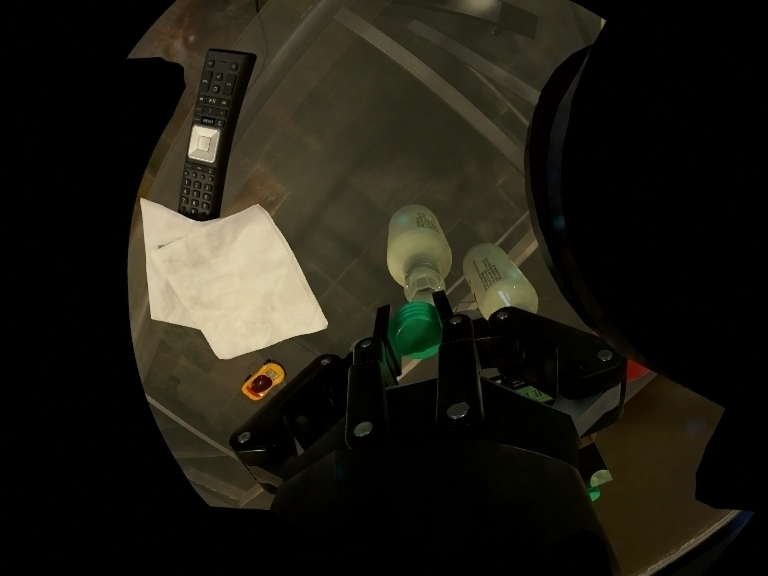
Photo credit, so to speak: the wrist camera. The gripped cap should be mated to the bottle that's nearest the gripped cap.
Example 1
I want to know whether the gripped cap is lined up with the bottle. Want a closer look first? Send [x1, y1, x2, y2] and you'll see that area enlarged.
[350, 260, 460, 370]
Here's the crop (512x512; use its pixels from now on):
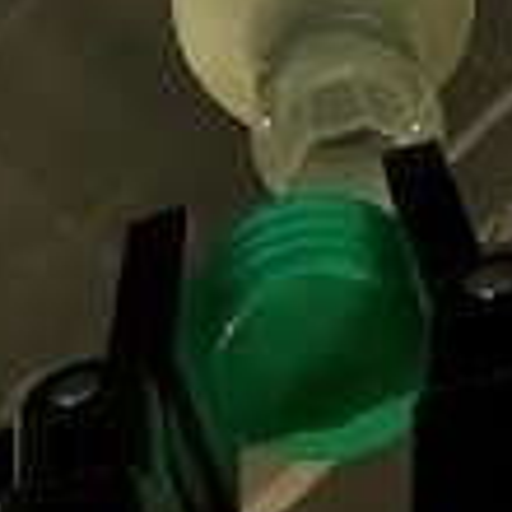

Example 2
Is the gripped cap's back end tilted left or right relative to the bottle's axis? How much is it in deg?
0 degrees

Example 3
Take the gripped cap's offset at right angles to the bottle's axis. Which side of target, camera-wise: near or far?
Far.

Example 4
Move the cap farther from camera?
No
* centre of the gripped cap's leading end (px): [314, 286]
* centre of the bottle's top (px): [357, 192]
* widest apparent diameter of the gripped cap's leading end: 224 px
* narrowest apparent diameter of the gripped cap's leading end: 191 px
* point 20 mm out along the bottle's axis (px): [371, 275]
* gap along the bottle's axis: 14.4 mm
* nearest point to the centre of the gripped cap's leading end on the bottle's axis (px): [367, 250]
